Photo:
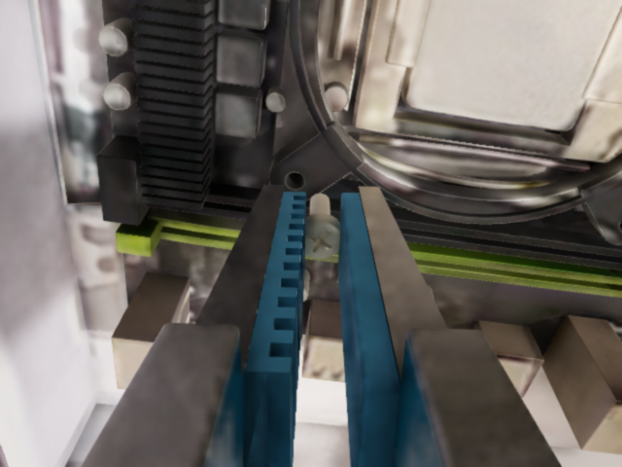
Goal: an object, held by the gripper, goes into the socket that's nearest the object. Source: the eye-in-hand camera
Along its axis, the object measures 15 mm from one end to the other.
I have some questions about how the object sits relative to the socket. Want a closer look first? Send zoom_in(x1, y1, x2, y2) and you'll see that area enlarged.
zoom_in(250, 120, 410, 280)
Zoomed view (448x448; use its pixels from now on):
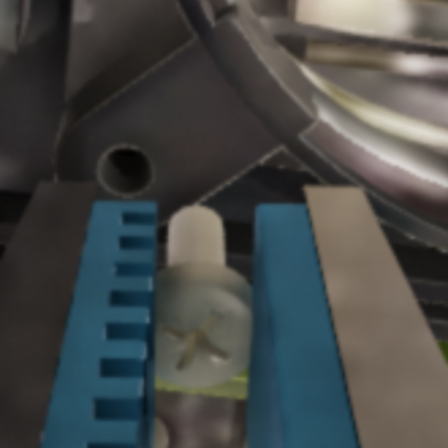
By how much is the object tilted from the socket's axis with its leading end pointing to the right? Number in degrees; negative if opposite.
-1
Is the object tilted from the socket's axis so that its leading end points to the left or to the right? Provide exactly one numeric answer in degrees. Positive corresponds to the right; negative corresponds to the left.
-1
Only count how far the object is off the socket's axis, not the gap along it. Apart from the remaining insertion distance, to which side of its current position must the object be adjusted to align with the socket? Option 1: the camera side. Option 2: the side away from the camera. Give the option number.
2
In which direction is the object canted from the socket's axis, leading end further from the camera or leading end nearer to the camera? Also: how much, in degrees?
1° further
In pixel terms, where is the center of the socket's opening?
(125, 171)
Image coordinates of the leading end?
(195, 227)
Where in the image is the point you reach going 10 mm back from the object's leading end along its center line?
(196, 298)
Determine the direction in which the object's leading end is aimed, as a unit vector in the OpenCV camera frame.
[0.01, -0.53, 0.85]
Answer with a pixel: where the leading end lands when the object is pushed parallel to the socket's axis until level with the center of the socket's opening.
(198, 147)
